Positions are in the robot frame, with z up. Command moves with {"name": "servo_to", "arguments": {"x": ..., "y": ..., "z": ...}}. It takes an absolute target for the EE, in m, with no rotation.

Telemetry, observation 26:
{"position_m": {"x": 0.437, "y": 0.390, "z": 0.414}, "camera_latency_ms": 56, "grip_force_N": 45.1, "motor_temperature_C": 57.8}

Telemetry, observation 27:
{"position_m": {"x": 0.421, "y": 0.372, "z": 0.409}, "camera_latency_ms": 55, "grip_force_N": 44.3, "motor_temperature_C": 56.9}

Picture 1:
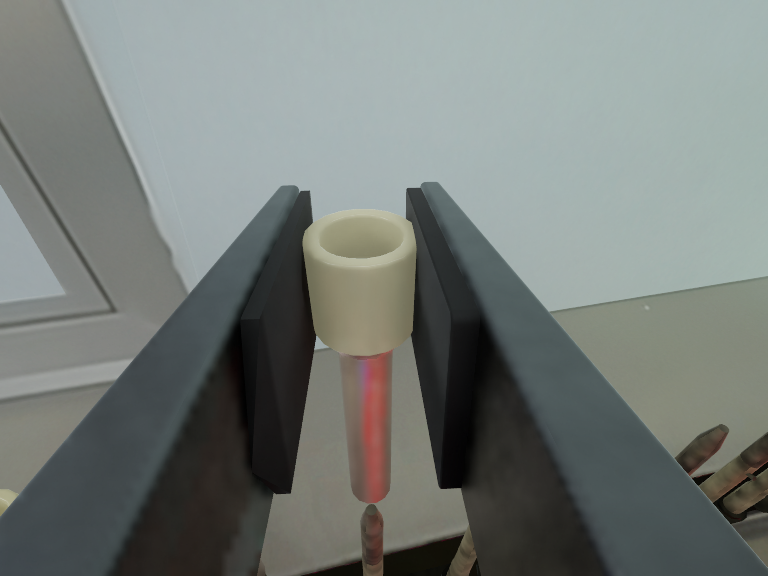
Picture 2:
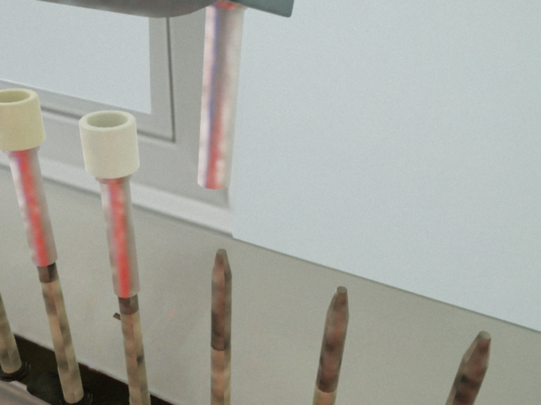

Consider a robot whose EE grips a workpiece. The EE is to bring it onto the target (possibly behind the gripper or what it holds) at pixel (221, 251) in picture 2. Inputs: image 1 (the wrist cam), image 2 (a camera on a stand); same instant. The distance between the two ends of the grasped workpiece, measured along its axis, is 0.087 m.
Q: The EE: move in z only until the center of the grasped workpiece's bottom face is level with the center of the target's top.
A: {"name": "servo_to", "arguments": {"x": 0.421, "y": 0.372, "z": 0.375}}
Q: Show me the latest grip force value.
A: 44.3 N
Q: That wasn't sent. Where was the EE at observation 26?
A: {"x": 0.437, "y": 0.390, "z": 0.414}
